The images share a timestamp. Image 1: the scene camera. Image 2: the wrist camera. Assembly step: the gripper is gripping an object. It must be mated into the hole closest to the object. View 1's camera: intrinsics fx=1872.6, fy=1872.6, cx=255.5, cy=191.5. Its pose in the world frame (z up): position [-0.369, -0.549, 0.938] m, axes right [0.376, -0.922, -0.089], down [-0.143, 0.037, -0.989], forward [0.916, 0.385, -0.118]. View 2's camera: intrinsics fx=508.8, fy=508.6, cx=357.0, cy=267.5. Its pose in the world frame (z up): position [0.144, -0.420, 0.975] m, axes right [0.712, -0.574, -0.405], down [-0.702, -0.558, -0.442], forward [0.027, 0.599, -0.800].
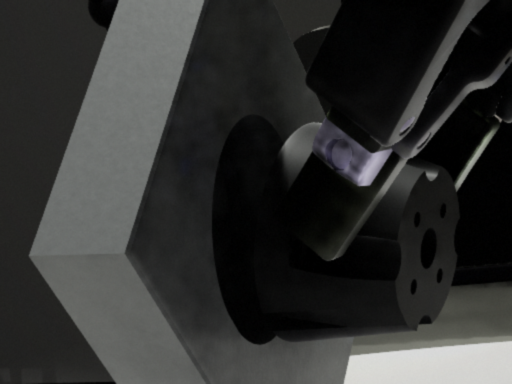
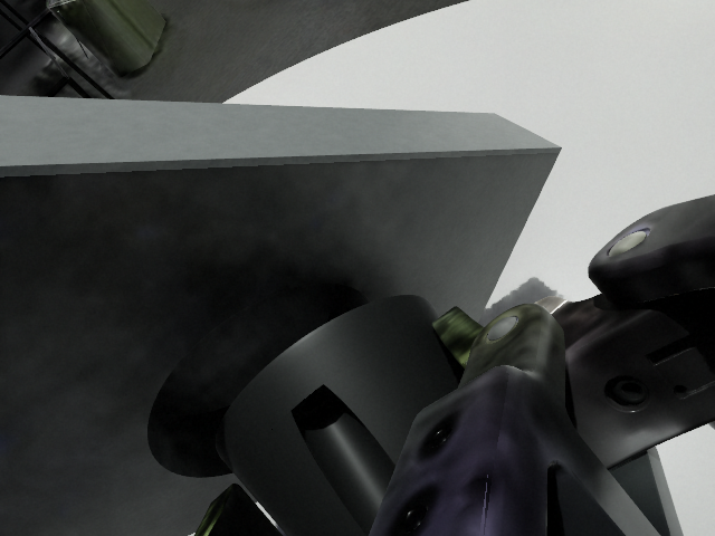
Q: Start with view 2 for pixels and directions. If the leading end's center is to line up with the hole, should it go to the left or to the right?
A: left
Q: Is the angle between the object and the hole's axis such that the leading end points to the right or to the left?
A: right
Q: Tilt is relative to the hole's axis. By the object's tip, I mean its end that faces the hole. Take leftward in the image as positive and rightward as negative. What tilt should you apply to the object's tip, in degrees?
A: 3.8°
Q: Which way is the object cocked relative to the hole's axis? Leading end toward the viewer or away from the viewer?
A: toward
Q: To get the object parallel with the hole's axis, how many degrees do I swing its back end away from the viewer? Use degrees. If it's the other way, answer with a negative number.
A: -8.6
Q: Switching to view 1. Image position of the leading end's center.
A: [305, 232]
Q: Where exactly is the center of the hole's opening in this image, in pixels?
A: [258, 229]
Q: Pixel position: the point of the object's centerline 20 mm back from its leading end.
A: [369, 240]
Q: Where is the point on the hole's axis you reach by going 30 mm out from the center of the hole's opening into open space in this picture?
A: [359, 226]
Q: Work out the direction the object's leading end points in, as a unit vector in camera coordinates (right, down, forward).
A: [-0.88, -0.11, 0.46]
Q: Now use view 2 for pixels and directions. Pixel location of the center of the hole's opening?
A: [277, 386]
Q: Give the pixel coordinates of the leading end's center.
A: [334, 384]
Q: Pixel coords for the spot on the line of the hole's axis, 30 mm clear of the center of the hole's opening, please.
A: [342, 481]
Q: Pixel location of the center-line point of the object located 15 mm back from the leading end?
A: [368, 434]
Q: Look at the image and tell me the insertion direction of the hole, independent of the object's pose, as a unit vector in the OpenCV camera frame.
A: [-0.57, -0.56, 0.60]
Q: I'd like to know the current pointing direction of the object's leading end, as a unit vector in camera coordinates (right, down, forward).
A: [-0.55, -0.68, 0.49]
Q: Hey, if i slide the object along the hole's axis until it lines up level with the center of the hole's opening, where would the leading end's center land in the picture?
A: [314, 358]
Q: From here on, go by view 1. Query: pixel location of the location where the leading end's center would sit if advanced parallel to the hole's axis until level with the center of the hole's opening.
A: [274, 233]
